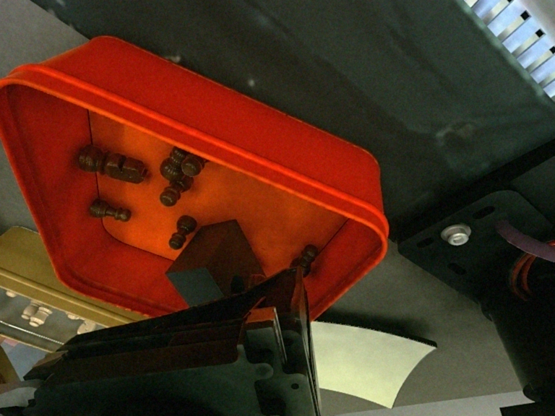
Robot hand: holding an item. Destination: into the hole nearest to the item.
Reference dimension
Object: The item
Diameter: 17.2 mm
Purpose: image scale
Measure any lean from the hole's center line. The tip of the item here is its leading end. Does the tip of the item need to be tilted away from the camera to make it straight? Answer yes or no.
yes
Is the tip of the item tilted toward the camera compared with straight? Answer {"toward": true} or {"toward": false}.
{"toward": true}
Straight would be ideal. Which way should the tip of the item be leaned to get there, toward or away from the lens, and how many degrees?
Away from the lens, 6°
